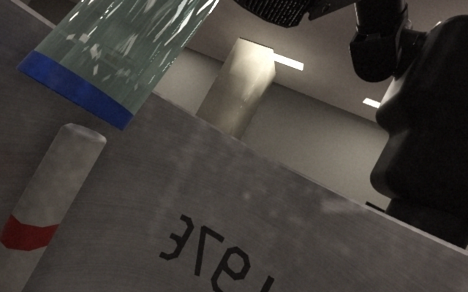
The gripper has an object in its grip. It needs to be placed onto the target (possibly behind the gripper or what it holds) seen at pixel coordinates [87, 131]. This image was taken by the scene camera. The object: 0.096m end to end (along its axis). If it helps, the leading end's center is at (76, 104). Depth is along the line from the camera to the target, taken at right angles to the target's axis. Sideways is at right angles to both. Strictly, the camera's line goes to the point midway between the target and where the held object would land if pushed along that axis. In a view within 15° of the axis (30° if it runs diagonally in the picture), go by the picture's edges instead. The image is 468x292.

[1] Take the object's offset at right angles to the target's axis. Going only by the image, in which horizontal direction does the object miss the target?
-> Leftward

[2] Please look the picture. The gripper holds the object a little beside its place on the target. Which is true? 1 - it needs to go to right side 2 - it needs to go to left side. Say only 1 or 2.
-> 1

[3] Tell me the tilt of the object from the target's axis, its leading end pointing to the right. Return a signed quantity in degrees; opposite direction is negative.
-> -7.5

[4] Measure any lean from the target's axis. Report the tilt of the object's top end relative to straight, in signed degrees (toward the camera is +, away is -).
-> -8.1°

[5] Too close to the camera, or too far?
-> Too close.

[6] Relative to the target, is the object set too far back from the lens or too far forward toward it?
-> Too far forward toward the lens, 3 mm.

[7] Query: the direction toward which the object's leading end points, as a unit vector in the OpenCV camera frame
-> [-0.49, 0.84, -0.21]

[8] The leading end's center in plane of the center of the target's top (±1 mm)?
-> no

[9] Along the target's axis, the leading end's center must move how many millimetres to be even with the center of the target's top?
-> 7 mm

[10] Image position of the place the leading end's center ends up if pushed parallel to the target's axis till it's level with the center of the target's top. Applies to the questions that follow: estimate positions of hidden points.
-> (64, 124)

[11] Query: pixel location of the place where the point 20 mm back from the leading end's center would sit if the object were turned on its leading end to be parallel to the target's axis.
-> (110, 45)
